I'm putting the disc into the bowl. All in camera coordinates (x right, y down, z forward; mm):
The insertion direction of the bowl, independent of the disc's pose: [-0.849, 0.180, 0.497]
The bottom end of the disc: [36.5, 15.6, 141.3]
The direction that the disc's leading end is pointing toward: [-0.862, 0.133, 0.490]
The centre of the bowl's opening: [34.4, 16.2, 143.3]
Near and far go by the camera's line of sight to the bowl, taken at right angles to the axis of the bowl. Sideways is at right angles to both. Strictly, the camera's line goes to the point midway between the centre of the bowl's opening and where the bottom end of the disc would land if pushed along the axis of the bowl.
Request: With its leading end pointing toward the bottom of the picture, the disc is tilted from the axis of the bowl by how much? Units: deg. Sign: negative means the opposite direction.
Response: -2.7
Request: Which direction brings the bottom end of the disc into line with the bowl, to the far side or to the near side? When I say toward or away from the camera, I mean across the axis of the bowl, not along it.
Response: Far side
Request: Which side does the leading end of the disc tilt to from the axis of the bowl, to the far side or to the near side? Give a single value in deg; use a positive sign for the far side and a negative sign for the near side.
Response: -0.9
